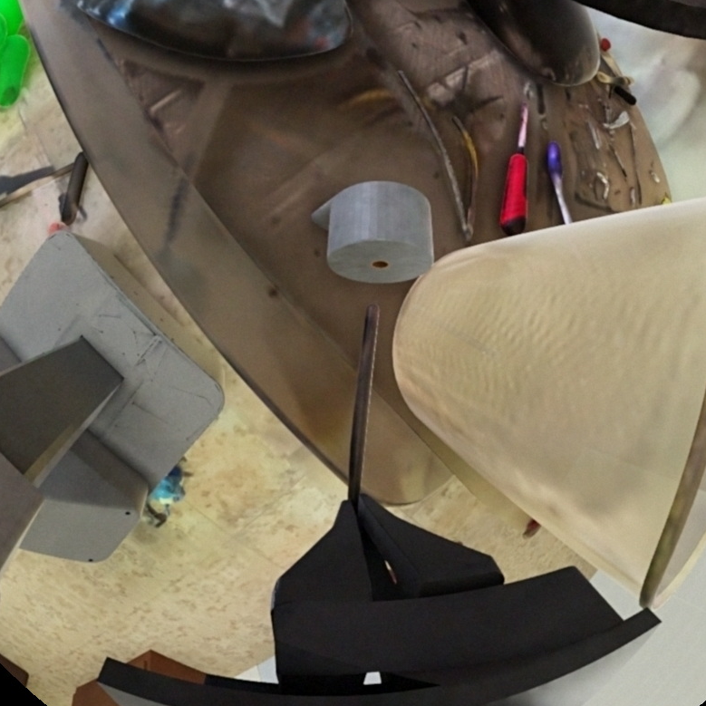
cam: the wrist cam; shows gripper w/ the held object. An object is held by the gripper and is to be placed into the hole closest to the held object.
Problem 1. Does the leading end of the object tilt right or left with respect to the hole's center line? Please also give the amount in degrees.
4.6 degrees right

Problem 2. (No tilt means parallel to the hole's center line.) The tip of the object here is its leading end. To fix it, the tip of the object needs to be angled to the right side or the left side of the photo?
It needs to be angled to the left side.

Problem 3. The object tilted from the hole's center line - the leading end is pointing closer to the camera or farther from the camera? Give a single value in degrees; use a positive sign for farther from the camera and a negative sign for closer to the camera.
-14.2

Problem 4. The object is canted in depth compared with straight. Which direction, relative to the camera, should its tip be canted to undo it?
Away from the camera

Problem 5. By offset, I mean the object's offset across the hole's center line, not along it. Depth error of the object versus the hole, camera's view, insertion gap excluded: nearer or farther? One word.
farther

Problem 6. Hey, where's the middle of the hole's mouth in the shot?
(380, 264)

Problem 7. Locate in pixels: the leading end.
(373, 303)

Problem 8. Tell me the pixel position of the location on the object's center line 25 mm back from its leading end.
(367, 369)

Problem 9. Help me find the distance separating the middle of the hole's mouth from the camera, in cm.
13.9 cm

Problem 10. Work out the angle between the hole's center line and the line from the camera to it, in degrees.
66.3

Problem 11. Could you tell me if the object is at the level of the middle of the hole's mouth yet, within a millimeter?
no

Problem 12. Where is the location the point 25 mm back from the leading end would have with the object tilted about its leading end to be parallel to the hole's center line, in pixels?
(372, 369)

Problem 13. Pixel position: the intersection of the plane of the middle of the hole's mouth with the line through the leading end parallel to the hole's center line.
(373, 266)

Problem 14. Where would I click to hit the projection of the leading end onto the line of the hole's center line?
(379, 301)
